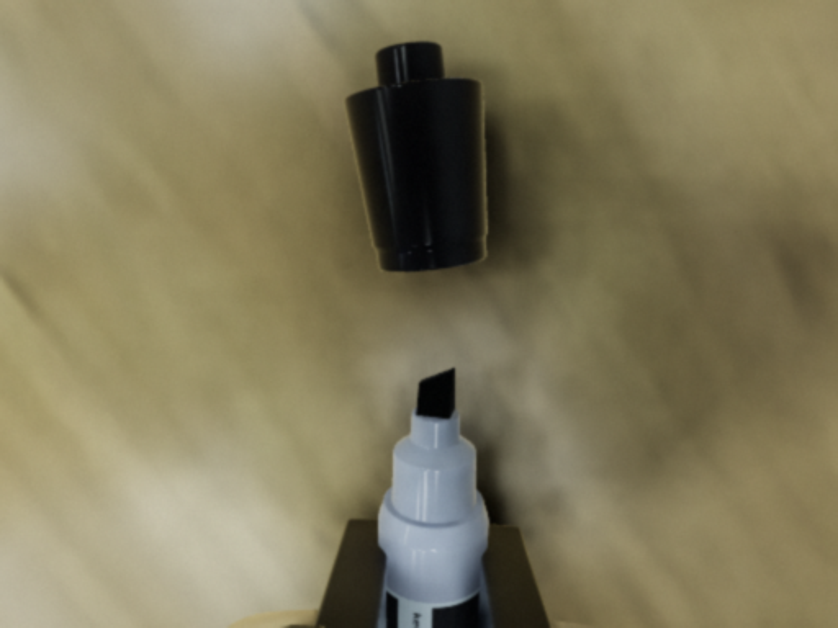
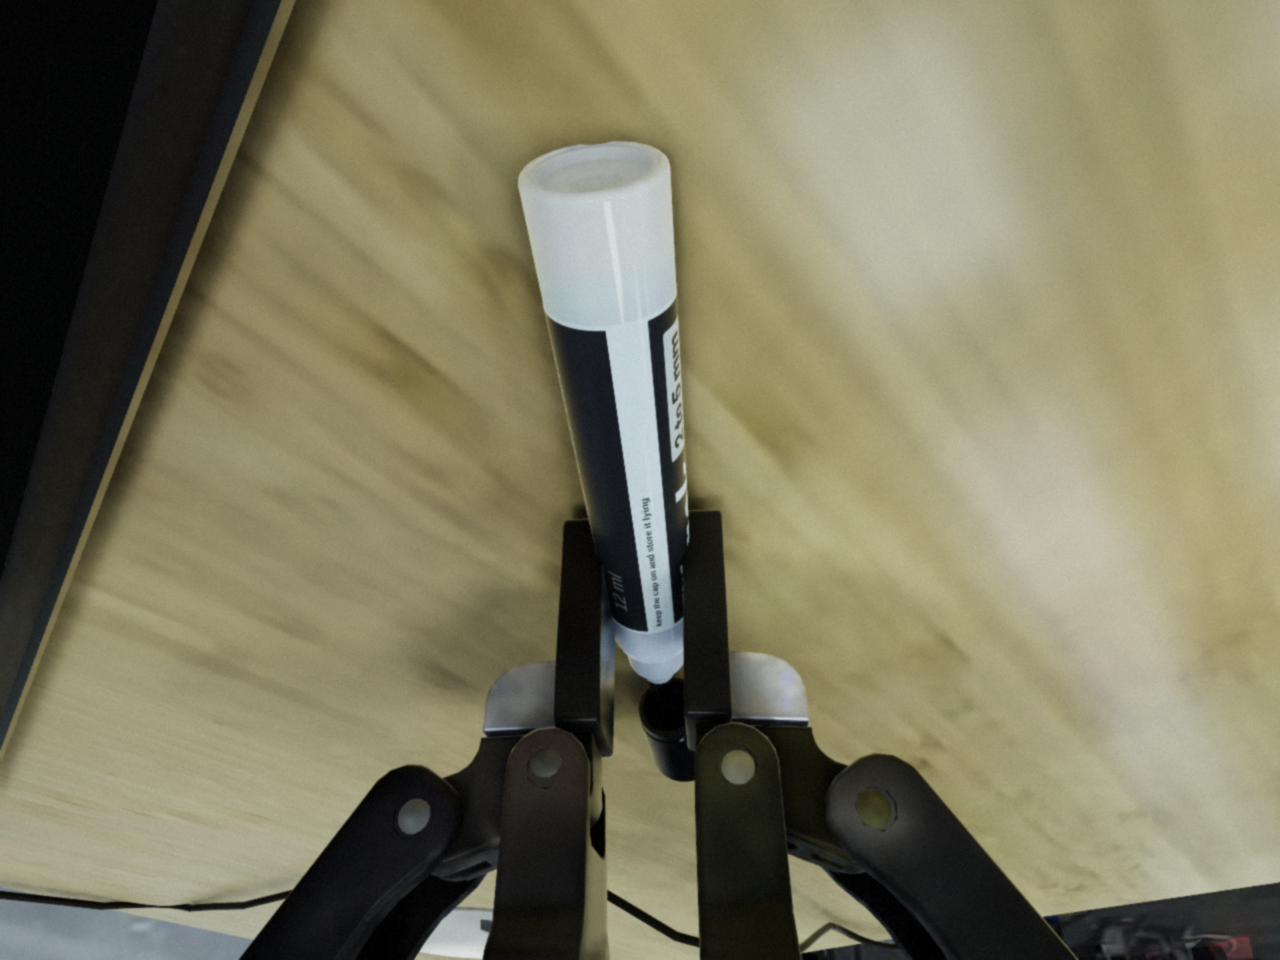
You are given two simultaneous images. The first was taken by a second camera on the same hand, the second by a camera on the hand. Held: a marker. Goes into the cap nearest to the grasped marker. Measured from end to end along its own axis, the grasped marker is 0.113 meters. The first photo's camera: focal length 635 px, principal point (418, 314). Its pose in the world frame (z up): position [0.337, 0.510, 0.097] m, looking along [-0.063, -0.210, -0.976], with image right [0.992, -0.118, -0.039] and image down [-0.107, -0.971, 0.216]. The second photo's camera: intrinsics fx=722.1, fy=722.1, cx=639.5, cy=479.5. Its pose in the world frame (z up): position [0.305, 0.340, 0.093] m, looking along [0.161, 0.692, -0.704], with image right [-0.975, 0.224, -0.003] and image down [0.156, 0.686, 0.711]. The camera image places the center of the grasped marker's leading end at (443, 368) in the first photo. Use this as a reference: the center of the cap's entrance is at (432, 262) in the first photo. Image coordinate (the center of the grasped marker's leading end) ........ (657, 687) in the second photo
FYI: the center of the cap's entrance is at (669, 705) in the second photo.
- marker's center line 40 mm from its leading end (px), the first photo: (436, 610)
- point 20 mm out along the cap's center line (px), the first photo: (448, 397)
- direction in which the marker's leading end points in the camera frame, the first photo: [0.02, -0.97, -0.25]
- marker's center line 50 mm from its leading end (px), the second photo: (636, 535)
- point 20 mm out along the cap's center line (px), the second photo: (651, 662)
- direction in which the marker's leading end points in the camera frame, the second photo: [0.09, 0.73, 0.68]
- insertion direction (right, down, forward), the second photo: [0.22, 0.68, 0.69]
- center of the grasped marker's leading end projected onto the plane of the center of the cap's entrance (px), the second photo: (669, 717)
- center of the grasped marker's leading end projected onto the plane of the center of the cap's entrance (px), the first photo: (431, 265)

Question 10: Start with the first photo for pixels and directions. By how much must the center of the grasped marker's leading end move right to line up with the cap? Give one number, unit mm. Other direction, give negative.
0

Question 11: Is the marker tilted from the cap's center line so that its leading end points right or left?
right

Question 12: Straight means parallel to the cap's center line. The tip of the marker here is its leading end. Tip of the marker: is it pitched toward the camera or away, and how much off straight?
Toward, 2.7°

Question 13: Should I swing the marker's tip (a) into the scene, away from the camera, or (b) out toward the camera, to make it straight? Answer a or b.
a

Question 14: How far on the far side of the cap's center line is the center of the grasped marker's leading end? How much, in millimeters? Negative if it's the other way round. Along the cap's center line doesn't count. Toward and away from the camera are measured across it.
-3

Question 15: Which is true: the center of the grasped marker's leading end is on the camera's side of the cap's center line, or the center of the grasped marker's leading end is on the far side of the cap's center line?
camera's side
